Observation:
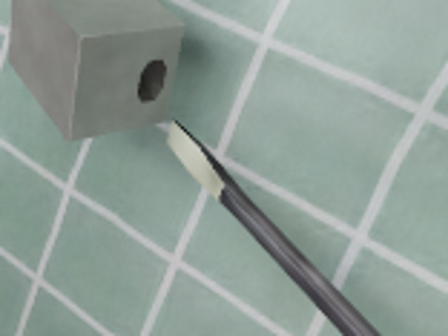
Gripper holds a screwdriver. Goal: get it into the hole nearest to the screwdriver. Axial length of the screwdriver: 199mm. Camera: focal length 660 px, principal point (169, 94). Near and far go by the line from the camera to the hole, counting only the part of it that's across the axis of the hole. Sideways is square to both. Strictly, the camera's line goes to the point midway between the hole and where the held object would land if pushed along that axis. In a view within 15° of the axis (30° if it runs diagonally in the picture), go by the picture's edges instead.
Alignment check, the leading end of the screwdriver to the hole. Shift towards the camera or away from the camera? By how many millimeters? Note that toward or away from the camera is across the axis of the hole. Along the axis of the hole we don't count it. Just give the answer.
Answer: Towards, 8.3 mm
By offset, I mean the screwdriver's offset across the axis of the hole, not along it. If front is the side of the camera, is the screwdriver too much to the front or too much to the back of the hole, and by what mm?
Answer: Too much to the back, 8.3 mm.
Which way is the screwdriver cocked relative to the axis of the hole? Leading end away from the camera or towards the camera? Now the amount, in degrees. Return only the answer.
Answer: Towards, 1 degree
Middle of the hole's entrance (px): (152, 81)
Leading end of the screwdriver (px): (170, 131)
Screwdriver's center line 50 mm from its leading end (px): (292, 261)
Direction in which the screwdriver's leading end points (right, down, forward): [-0.53, -0.53, 0.66]
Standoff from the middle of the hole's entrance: 10.3 mm
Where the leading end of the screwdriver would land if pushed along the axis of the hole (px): (151, 110)
